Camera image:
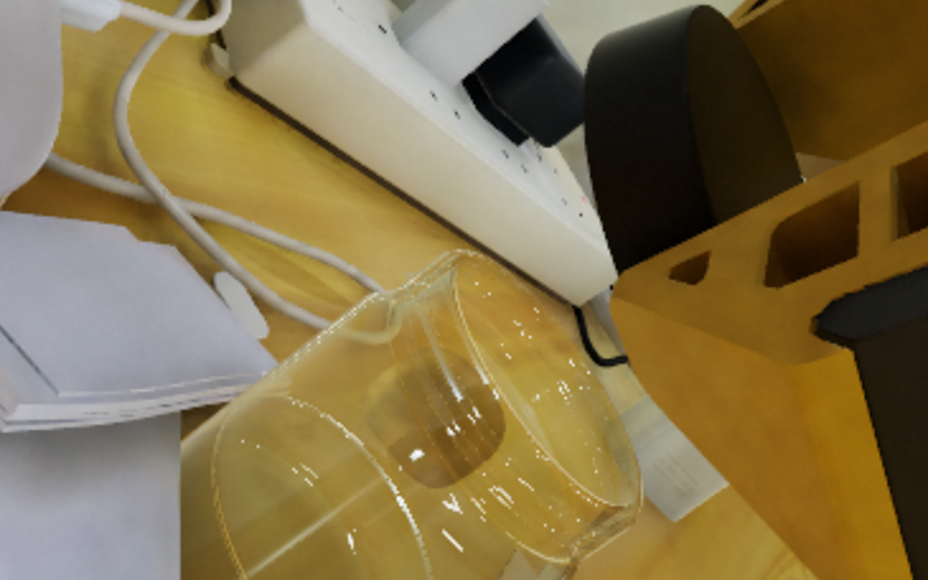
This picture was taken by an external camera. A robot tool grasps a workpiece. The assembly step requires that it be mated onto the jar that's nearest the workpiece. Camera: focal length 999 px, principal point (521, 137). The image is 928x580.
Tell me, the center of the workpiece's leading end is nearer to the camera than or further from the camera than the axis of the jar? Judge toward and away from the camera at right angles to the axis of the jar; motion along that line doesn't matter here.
Nearer
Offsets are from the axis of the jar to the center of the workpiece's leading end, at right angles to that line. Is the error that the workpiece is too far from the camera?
No
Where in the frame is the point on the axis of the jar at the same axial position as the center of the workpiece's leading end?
(705, 260)
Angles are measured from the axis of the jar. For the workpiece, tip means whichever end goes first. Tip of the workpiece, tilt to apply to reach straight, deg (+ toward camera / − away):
15°
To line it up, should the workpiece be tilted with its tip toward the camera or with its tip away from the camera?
Tilt it 15° with its tip toward the camera.
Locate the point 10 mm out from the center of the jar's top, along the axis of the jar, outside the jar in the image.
(604, 334)
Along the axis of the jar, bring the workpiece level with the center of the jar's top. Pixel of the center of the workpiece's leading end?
(505, 331)
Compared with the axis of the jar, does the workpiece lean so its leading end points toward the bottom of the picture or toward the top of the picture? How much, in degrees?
Up, 21°
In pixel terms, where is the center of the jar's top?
(548, 375)
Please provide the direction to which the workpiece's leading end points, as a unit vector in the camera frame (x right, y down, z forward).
[-0.85, 0.27, 0.45]
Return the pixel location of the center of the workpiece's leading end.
(664, 211)
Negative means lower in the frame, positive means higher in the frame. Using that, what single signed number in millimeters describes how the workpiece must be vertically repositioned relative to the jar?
-8.4 mm
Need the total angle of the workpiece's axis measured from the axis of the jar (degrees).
26°
